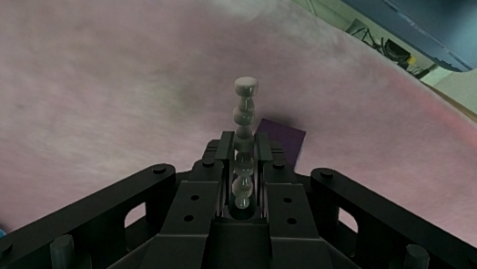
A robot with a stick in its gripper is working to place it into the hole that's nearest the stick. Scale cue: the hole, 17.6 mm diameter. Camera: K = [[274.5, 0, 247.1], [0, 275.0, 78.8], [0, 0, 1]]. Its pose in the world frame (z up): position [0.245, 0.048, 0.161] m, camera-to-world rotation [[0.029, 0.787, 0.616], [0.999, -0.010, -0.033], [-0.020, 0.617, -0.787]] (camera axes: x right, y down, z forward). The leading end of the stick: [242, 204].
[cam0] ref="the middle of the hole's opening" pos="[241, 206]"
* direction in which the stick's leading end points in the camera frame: [-0.02, 0.92, 0.40]
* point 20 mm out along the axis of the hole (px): [242, 188]
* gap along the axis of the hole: 3.2 mm
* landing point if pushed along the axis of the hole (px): [242, 206]
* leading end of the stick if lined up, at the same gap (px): [241, 203]
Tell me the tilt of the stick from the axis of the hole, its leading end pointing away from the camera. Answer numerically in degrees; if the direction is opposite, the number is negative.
-14
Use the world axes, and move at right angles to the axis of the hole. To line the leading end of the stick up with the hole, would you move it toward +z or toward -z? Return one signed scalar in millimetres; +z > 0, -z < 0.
-0.2
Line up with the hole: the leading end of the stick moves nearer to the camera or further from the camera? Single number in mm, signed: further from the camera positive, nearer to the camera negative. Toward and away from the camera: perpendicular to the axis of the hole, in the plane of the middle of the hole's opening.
0.2
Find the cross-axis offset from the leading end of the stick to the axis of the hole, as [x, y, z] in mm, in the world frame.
[0.0, -0.2, -0.2]
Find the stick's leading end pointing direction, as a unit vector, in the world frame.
[0.97, -0.04, 0.25]
